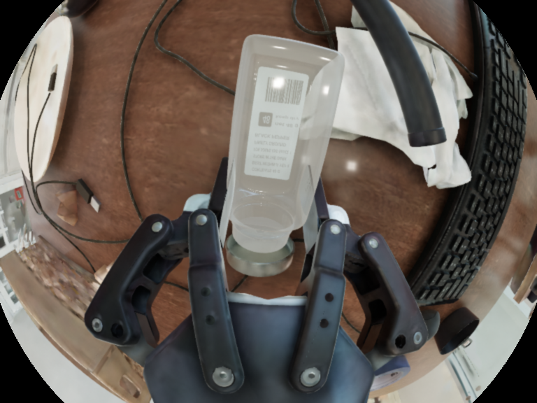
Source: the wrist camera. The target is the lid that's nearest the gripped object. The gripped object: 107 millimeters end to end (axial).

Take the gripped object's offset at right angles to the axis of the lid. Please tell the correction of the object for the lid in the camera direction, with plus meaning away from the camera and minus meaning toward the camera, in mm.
-3 mm
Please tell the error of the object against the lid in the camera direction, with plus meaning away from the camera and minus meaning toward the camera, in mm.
+3 mm
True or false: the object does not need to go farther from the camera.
True
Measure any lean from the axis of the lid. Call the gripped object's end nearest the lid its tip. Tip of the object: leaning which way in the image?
Left
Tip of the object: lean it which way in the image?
Right
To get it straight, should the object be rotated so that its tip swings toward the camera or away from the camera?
Toward the camera
